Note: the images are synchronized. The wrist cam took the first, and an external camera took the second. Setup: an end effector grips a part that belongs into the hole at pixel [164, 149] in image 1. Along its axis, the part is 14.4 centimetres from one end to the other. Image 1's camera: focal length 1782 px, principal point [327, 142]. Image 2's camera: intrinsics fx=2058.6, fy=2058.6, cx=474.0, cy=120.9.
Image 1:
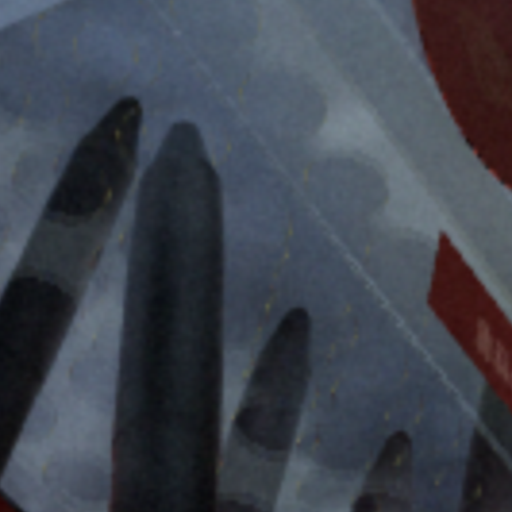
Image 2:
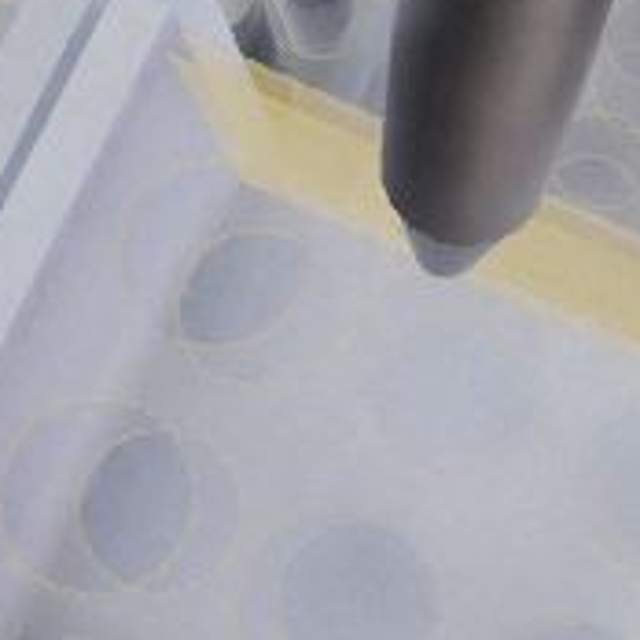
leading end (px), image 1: [183, 129]
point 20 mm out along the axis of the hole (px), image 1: [125, 260]
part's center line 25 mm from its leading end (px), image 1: [177, 250]
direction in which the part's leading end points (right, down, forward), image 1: [-0.04, -0.55, 0.84]
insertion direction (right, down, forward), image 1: [0.17, -0.65, 0.74]
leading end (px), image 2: [444, 255]
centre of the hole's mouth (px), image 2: [449, 359]
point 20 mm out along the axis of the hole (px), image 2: [448, 315]
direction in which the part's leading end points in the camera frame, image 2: [-0.10, 0.45, 0.89]
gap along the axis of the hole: 2.1 mm
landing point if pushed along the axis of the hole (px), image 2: [444, 261]
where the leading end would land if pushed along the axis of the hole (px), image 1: [187, 118]
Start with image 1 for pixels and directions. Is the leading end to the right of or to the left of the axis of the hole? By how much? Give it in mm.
1.4 mm right
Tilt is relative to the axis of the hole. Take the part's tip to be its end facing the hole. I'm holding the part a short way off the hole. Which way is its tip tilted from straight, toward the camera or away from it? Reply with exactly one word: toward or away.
away
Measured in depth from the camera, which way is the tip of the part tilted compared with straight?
Away from the camera
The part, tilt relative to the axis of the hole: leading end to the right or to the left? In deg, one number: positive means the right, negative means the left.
-9
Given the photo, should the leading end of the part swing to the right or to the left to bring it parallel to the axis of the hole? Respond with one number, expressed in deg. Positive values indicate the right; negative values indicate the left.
9
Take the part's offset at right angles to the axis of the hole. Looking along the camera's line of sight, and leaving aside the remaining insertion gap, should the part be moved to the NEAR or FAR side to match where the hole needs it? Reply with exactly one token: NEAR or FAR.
FAR
